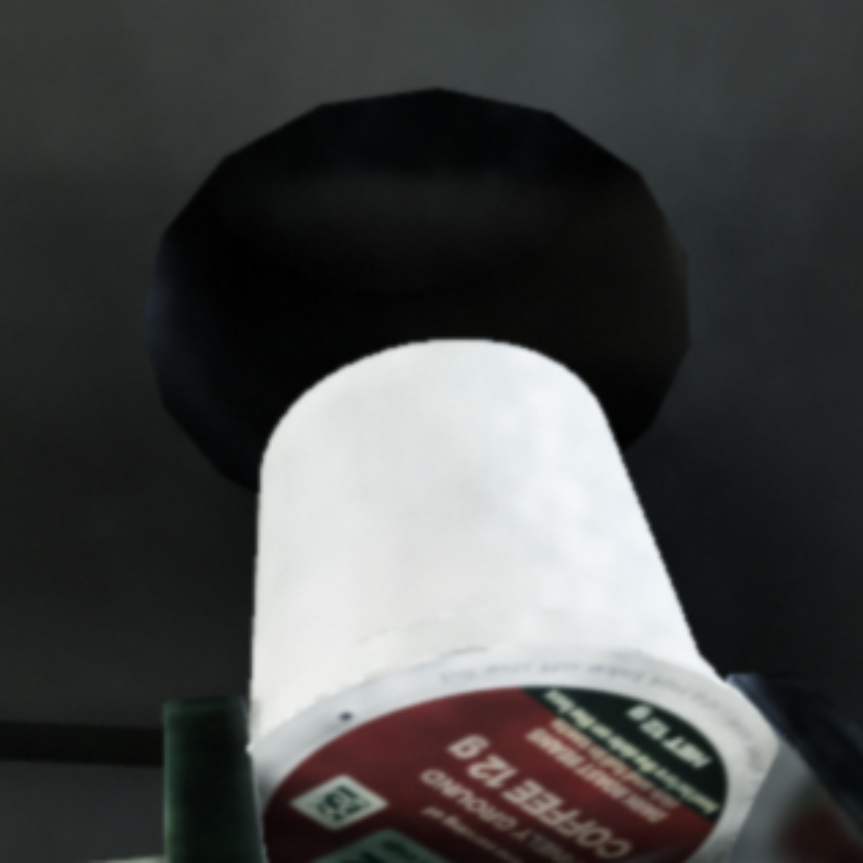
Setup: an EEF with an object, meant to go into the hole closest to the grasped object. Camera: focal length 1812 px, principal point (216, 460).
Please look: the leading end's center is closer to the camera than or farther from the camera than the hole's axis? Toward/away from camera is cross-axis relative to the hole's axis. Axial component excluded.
farther
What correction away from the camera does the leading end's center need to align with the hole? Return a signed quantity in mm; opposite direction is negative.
-12.8
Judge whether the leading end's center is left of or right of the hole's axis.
right
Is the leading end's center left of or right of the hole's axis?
right
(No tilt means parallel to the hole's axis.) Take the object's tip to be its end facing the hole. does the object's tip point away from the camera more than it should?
no
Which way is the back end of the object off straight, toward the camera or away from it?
Away from the camera, by 7.4°.
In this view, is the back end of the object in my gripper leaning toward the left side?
No
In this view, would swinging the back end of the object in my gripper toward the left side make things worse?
No
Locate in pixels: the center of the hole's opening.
(414, 331)
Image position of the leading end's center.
(431, 452)
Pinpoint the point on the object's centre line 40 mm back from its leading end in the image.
(484, 774)
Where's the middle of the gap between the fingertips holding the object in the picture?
(476, 776)
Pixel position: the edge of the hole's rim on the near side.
(397, 86)
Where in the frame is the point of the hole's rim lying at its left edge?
(144, 351)
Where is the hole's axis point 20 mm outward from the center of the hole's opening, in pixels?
(422, 456)
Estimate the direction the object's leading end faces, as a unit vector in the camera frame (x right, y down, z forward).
[-0.04, -0.73, 0.68]
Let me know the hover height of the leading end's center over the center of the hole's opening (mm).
4.3 mm
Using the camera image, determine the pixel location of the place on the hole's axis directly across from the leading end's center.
(416, 356)
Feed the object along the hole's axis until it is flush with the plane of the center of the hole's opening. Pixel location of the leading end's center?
(429, 427)
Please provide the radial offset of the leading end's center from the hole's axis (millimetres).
12.8 mm
